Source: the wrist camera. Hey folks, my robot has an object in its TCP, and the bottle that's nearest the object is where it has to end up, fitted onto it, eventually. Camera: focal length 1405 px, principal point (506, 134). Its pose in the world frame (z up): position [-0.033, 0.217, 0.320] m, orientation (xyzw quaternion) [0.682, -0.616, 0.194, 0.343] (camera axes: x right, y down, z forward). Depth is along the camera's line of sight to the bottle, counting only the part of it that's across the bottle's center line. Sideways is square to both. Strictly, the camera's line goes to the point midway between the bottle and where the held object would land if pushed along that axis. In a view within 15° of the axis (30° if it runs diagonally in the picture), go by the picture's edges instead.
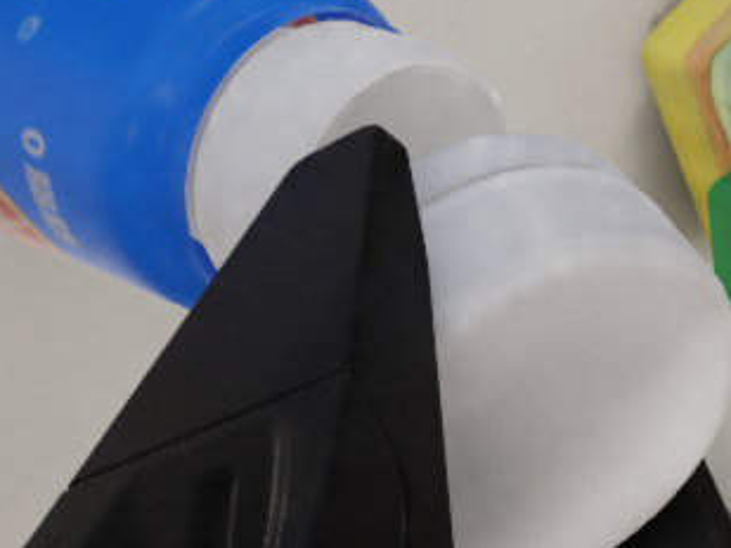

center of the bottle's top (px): (411, 202)
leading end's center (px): (464, 307)
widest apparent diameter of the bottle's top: 299 px
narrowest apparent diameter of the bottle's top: 216 px
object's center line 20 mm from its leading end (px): (559, 434)
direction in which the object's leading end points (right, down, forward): [-0.44, -0.47, 0.76]
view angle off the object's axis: 44 deg

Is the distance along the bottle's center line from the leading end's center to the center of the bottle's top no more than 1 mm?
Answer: no
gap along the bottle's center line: 15.9 mm
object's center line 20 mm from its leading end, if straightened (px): (613, 377)
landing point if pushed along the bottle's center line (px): (366, 261)

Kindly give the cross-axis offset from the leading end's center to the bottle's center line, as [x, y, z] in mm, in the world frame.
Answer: [6.4, -5.2, 0.0]

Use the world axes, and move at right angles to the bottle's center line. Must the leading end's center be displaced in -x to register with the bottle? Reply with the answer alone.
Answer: no

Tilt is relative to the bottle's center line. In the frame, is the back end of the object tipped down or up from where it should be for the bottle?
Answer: down

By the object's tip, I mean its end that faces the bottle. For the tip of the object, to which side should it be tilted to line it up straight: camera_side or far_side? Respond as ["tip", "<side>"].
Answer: ["tip", "camera_side"]

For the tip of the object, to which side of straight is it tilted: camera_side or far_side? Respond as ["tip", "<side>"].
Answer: ["tip", "far_side"]

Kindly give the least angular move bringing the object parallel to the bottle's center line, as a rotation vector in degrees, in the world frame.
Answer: [13, 15, 0]

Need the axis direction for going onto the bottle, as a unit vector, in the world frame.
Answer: [0.00, 0.00, -1.00]

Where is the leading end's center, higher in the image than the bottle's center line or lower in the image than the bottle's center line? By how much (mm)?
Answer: lower, 7.8 mm

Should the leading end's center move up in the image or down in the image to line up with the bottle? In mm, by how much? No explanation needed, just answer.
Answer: up, 7.8 mm

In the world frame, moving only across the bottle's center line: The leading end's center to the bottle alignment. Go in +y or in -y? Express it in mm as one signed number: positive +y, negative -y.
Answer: -5.2

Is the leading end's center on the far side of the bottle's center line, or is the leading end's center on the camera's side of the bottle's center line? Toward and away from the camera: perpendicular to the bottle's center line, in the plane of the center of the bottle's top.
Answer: camera's side

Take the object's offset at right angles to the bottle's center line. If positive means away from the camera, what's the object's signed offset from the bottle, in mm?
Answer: -2.6 mm
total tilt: 20 deg
